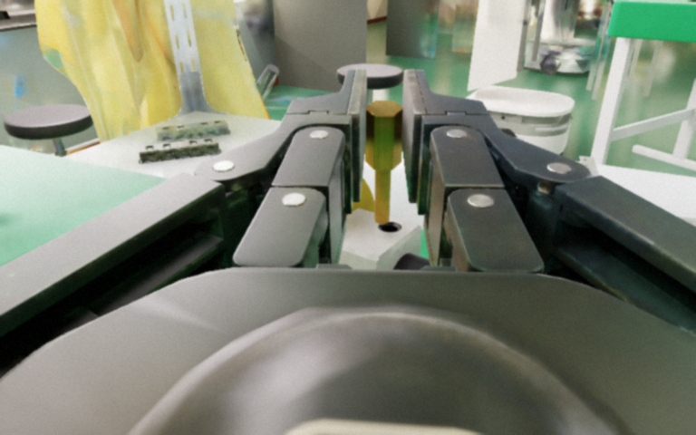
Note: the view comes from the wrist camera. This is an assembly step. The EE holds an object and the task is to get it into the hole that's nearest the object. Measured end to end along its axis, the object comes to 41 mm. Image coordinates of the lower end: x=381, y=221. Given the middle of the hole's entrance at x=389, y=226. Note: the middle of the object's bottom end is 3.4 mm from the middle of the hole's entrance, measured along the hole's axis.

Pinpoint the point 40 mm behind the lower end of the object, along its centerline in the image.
x=384, y=110
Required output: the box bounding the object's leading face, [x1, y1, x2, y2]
[374, 216, 389, 226]
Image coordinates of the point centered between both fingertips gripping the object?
x=384, y=103
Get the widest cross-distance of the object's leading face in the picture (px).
15 px
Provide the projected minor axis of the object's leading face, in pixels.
9 px
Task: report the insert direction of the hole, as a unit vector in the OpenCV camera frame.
[0.01, 0.90, 0.44]
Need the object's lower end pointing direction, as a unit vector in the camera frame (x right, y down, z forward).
[0.02, 0.80, 0.60]
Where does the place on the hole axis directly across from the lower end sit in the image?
x=390, y=218
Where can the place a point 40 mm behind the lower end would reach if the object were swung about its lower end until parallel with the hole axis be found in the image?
x=383, y=101
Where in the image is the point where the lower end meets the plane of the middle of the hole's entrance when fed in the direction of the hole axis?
x=381, y=230
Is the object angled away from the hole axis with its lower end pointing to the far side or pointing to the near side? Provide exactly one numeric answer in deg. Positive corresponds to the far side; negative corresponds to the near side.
10.9
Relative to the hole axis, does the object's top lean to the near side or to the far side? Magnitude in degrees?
Near side, 10.9°
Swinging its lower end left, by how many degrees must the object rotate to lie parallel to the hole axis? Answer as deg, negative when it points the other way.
-0.4
